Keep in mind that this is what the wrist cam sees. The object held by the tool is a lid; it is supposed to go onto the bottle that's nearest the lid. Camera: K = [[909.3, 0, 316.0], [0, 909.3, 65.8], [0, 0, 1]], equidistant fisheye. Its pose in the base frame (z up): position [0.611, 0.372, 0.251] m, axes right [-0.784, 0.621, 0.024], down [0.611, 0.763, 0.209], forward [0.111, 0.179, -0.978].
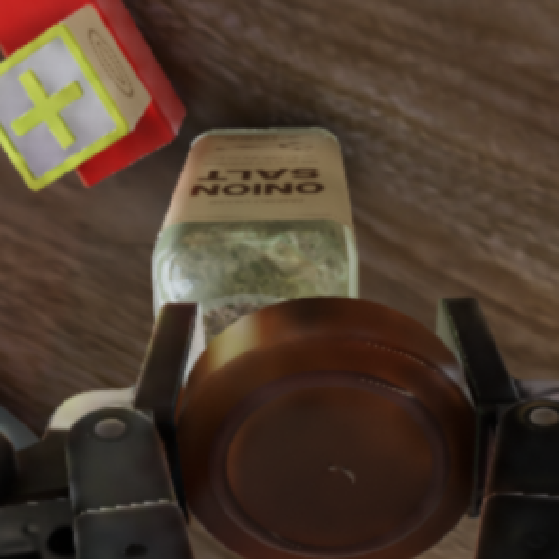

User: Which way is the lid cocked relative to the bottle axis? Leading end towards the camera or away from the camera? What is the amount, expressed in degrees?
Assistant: away, 1°
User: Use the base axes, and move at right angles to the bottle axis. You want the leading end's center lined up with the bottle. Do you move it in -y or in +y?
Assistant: +y
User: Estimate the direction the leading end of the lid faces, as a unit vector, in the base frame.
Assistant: [0.00, 0.02, -1.00]
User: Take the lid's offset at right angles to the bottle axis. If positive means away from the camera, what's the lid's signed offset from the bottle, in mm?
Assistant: -12 mm
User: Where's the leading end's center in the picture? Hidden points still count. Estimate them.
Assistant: [327, 424]
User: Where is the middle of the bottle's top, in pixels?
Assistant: [253, 382]
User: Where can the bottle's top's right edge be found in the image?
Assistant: [355, 383]
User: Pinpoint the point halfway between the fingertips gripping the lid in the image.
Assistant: [320, 341]
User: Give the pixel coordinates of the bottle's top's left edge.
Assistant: [151, 379]
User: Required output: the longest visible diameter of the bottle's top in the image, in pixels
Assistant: 202 px
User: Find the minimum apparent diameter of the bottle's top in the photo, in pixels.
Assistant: 168 px
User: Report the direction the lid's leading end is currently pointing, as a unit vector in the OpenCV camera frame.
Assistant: [-0.02, -0.20, 0.98]
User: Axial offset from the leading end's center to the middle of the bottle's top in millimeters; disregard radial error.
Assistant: 32 mm
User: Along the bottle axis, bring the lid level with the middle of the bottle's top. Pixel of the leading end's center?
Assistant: [321, 327]
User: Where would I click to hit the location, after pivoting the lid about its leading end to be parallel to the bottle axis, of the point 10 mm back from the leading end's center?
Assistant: [330, 463]
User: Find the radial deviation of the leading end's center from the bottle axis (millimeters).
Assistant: 18 mm
